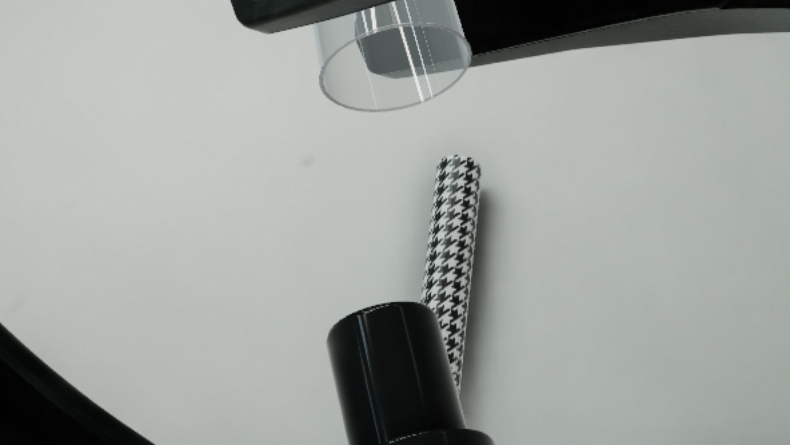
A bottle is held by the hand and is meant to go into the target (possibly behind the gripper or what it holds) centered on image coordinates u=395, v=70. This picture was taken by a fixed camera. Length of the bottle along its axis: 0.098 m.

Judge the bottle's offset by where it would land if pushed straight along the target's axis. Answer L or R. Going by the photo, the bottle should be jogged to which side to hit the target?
R
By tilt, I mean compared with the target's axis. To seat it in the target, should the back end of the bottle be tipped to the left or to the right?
left
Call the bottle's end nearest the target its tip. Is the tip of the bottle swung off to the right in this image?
No.
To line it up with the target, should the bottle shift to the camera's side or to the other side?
the camera's side
